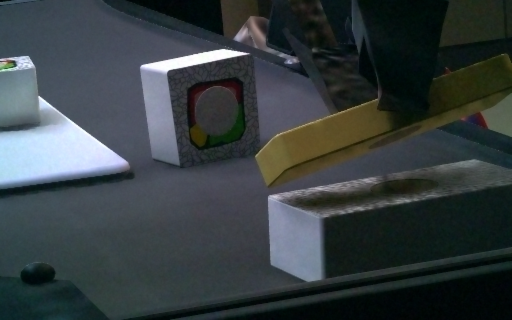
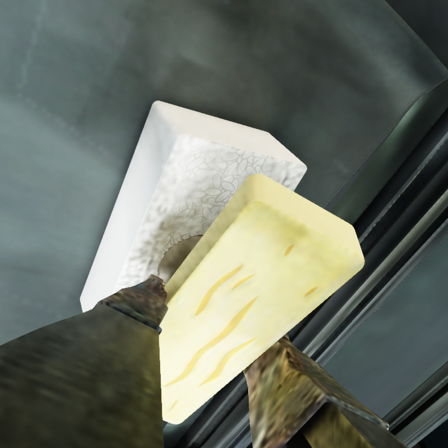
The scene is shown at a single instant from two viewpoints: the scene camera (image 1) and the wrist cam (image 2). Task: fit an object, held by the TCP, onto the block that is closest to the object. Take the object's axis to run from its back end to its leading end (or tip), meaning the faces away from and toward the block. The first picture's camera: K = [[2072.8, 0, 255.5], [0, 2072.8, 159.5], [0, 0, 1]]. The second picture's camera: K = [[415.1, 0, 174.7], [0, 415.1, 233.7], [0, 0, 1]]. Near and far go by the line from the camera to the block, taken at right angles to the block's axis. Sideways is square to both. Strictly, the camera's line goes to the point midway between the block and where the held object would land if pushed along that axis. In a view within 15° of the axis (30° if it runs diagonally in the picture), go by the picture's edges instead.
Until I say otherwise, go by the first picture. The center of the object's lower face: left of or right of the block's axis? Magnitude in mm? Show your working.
Leading end at [395, 137], block at [403, 186]
Gap along the axis ≈ 14.7 mm
Pushed straight on, it lands at [398, 187]
Its miss has a component of 4.5 px left
Scale that way ≈ 3.48 px/mm
Offset = 4.5 / 3.48 = 1.3 mm
=> 1.3 mm left
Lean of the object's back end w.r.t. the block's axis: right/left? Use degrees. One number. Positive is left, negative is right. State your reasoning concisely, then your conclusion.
Leading end at [395, 137]
10 mm back along its center line: [381, 105]
If it were straight, that would be at [392, 103]
The difference has a component of 11.2 px left
At about 3.5 px/mm, that's 11.2 / 3.5 = 3.2 mm
Its back end leans asin(3.2 / 10) = 19° that way, so its leading end points right
=> 19
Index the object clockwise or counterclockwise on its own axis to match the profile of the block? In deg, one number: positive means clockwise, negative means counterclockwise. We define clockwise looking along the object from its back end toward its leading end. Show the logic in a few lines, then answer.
Across its leading end, its midline runs from [276, 180] to [509, 95]
Matched to the block, that would run from [279, 177] to [505, 98]
So it's rolled about 5° clockwise
=> -5
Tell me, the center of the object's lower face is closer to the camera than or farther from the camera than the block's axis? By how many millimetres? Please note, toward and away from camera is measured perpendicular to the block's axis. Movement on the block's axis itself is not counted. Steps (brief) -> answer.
The first picture: leading end at [395, 137], block at [403, 186]
The second picture: leading end at [209, 308], block at [191, 264]
Let g be the gap along the axis, d the offset away from the first picture's camera, and s the offset to the right in the first picture
s ≈ -1.3 mm
In the first picture it looks 14.1 mm out along the axis: 0.98 g + 0.22 d = 14.1
In the second picture it looks 11.5 mm out along the axis: 0.72 g - 0.65 d - 0.23 s = 11.5
Solving: g = 14.6 mm, d = -1.0 mm
=> 1.0 mm closer
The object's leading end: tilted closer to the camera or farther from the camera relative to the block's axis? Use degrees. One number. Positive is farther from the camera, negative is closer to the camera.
-18
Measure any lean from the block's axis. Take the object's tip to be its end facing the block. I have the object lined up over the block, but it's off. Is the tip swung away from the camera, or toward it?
Toward the camera.
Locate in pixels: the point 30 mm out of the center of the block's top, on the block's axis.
[395, 83]
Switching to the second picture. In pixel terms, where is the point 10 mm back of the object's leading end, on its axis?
[205, 340]
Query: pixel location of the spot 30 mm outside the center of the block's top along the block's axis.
[236, 353]
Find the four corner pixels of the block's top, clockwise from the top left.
[180, 127], [311, 166], [198, 351], [87, 349]
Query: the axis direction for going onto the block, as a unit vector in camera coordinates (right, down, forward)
[-0.30, -0.59, 0.75]
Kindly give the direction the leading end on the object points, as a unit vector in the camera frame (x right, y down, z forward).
[0.15, -0.60, 0.79]
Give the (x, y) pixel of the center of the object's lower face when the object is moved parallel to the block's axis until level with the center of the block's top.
[190, 269]
